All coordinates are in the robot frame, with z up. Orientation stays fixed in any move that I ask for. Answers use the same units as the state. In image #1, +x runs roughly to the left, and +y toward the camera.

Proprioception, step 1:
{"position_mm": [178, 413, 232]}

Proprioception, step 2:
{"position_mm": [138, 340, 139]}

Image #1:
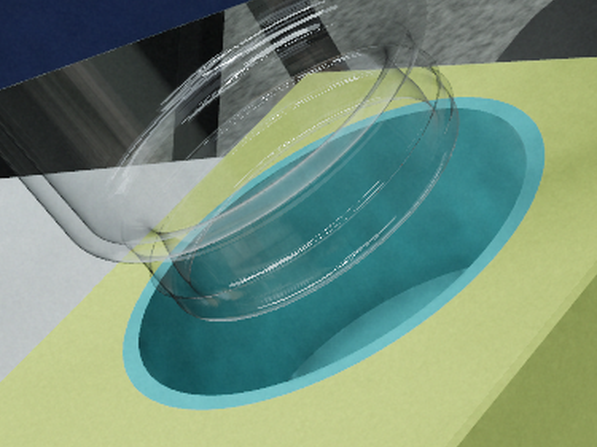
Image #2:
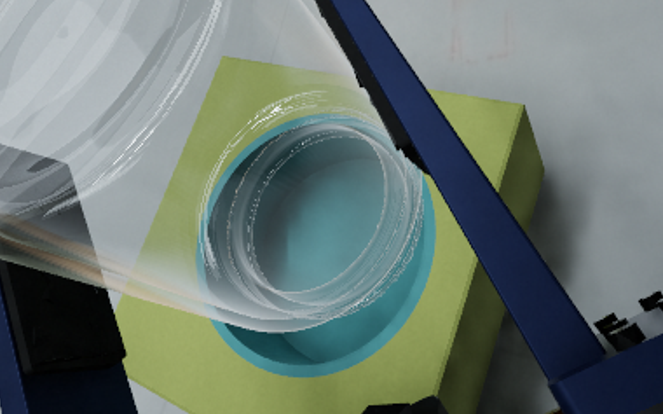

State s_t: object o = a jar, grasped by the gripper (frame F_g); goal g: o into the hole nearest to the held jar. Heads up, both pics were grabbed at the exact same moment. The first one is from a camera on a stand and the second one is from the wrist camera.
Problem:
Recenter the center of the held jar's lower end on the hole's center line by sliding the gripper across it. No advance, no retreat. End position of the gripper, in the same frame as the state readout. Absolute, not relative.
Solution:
[139, 350, 139]
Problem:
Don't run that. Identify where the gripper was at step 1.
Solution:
[178, 413, 232]
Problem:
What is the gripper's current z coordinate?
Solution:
139 mm
